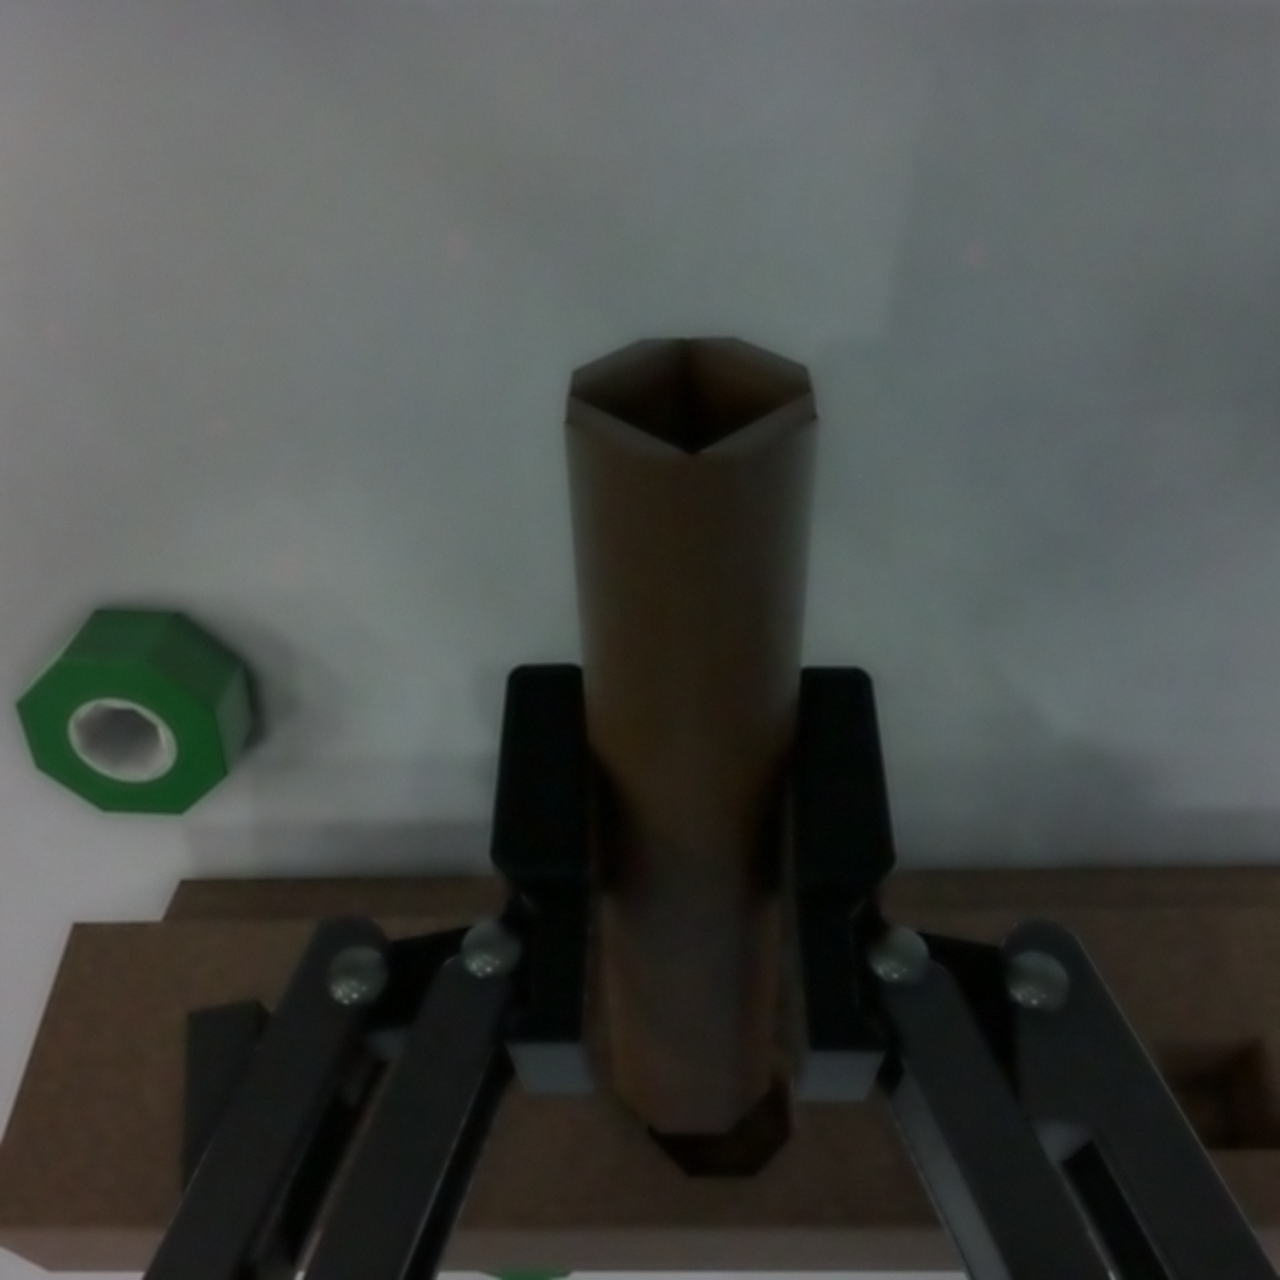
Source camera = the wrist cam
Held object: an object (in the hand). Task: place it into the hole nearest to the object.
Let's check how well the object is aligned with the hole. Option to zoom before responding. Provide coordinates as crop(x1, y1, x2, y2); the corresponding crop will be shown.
crop(380, 660, 960, 1240)
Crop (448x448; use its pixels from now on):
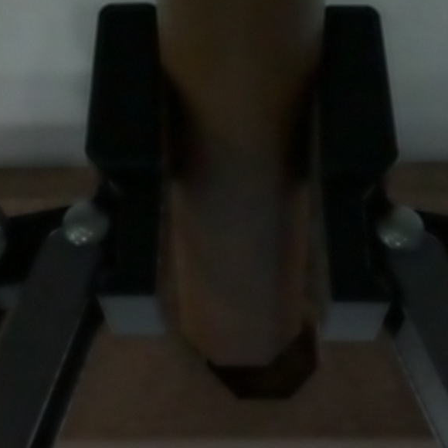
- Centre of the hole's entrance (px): (261, 336)
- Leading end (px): (240, 311)
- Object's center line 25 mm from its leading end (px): (240, 204)
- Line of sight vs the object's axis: 31.2°
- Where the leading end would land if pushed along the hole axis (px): (240, 323)
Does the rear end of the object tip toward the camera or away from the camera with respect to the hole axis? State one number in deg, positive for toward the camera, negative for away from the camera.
-11.6
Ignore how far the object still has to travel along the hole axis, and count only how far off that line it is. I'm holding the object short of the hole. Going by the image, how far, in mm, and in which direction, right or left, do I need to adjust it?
3.2 mm, right
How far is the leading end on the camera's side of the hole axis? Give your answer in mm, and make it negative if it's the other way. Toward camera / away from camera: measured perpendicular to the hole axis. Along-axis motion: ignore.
-1.8
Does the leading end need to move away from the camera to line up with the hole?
No
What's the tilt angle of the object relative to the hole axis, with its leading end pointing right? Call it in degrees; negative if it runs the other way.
-0.5
